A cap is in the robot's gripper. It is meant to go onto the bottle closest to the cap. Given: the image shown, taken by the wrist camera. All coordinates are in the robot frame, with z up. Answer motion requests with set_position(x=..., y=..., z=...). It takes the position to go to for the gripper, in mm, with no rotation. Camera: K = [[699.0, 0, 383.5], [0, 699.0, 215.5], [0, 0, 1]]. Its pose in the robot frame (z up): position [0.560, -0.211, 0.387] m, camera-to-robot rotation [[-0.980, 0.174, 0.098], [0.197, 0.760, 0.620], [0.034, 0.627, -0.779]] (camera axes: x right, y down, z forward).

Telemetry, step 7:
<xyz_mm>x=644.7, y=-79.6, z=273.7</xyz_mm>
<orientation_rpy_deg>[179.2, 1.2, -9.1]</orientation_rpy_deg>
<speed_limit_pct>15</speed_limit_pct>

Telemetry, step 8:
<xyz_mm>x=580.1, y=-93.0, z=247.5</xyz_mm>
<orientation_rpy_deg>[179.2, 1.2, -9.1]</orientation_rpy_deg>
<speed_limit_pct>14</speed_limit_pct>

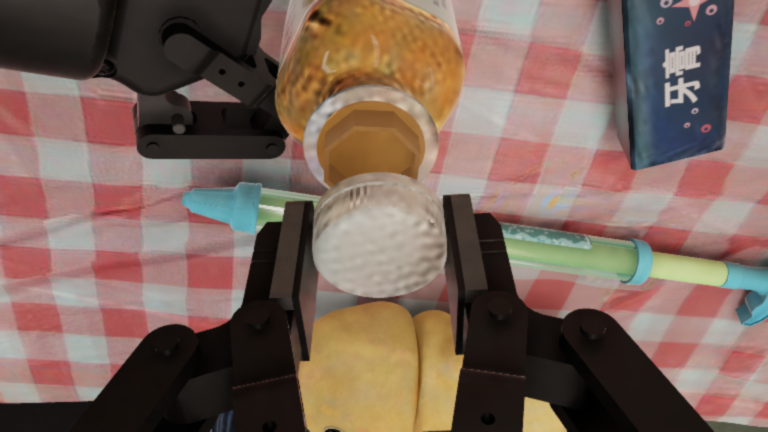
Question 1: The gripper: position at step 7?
x=644.7, y=-79.6, z=273.7
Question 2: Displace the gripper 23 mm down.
set_position(x=580.1, y=-93.0, z=224.5)
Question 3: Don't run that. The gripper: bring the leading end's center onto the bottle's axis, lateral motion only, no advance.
set_position(x=581.5, y=-93.8, z=247.5)
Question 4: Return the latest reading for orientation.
[179.2, 1.2, -9.1]
